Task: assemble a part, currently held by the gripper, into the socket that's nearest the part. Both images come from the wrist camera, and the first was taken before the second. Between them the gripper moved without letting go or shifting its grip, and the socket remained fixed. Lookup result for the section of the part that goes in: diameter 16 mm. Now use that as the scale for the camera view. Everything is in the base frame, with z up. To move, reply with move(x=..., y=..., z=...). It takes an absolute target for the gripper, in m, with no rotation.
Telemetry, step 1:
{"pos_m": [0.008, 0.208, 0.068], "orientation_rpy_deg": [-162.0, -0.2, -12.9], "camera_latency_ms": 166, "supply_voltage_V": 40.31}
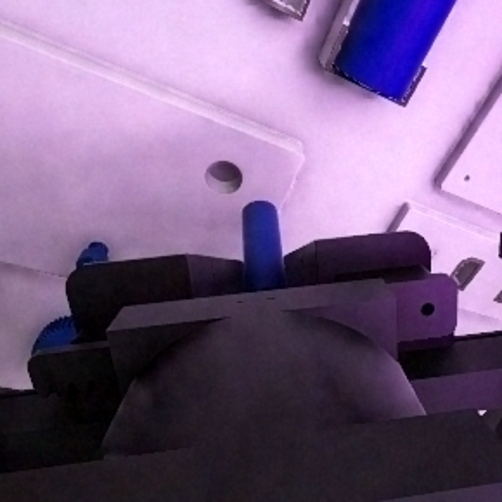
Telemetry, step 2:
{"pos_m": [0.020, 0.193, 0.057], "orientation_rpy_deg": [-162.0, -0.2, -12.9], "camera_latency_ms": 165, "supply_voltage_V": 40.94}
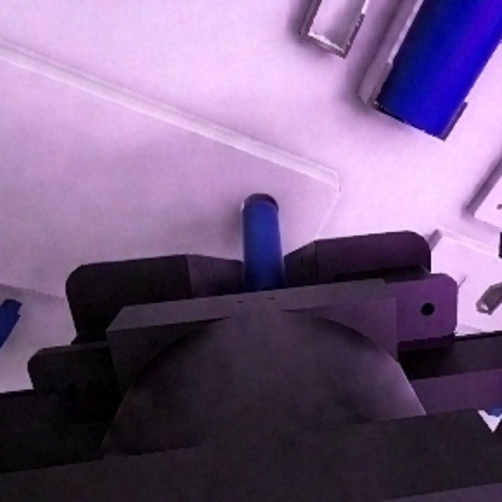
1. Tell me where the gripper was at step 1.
[0.008, 0.208, 0.068]

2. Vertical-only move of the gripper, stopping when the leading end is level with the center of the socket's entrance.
move(x=0.020, y=0.193, z=0.049)
